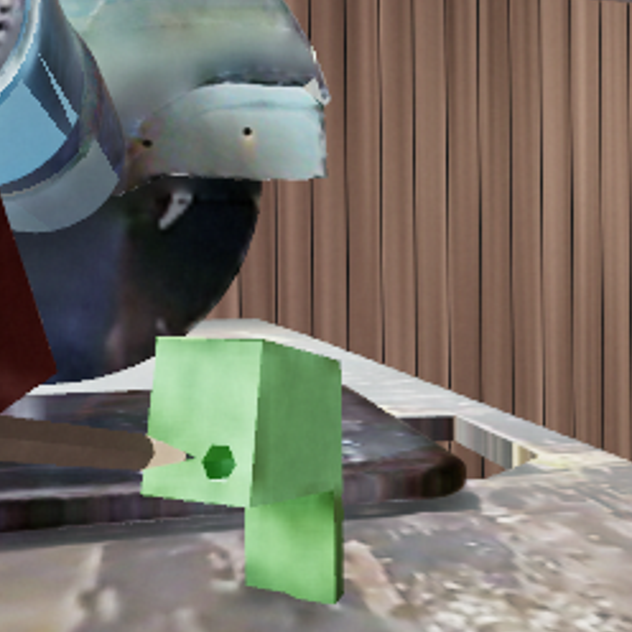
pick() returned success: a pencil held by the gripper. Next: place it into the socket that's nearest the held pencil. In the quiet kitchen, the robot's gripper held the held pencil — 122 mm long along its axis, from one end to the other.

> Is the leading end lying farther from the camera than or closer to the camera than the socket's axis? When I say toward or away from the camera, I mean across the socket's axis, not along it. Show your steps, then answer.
Leading end at (193, 457), socket at (218, 463)
Gap along the axis ≈ 6.0 mm
Pushed straight in, it lands at (209, 456)
Its miss has a component of 9.5 px farther from the camera
Scale that way ≈ 4.24 px/mm
Offset = 9.5 / 4.24 = 2.2 mm
Answer: farther
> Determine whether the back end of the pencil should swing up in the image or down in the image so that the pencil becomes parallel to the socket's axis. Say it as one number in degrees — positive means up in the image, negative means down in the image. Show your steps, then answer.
Leading end at (193, 457)
30 mm back along its center line: (85, 446)
If it were straight, that would be at (94, 463)
The difference has a component of 17.8 px up in the image
At about 6.35 px/mm, that's 17.8 / 6.35 = 2.8 mm
Its back end leans asin(2.8 / 30) = 5° that way, so its leading end points down in the image
Answer: -5
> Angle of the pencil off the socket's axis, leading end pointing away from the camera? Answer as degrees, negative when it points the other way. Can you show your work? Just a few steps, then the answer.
Leading end at (193, 457)
30 mm back along its center line: (85, 446)
If it were straight, that would be at (94, 463)
The difference has a component of 10.2 px farther from the camera
At about 5.06 px/mm, that's 10.2 / 5.06 = 2.0 mm
Its back end leans asin(2.0 / 30) = 4° that way, so its leading end points closer to the camera
Answer: -4
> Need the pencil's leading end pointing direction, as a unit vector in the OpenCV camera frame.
[0.43, 0.27, 0.86]
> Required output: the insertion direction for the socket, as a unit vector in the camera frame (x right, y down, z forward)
[0.37, 0.19, 0.91]
